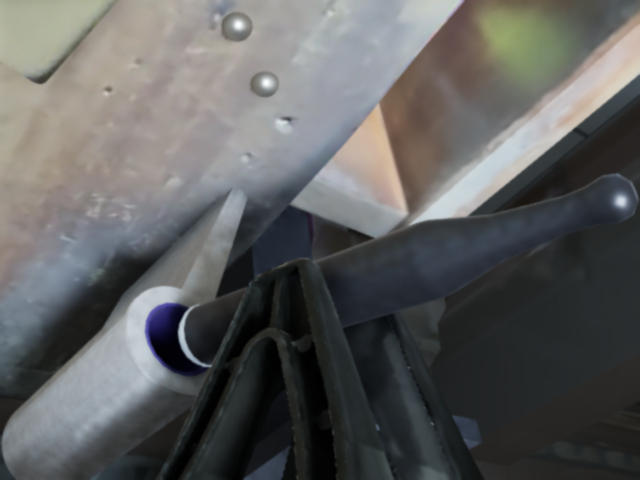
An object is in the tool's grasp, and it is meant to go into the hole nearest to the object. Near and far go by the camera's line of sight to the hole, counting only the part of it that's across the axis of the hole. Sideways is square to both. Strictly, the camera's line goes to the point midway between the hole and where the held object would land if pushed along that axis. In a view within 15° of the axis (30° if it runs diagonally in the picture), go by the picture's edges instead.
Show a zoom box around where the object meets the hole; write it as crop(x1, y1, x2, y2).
crop(70, 150, 360, 440)
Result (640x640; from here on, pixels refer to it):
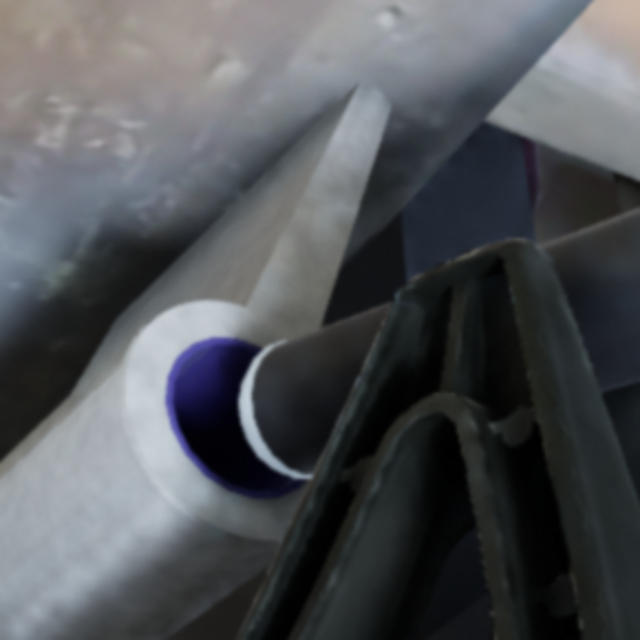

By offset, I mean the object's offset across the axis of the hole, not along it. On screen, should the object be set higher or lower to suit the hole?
higher

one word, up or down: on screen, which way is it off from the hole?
down

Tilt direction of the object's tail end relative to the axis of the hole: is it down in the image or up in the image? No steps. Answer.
down

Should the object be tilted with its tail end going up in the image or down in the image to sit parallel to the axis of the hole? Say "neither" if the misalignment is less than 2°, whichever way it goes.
up

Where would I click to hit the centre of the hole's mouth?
(245, 416)

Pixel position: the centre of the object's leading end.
(281, 415)

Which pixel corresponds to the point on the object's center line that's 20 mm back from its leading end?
(431, 364)

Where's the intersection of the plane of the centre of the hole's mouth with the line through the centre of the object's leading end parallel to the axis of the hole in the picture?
(255, 435)

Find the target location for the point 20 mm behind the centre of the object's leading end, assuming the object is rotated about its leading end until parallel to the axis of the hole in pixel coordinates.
(408, 311)
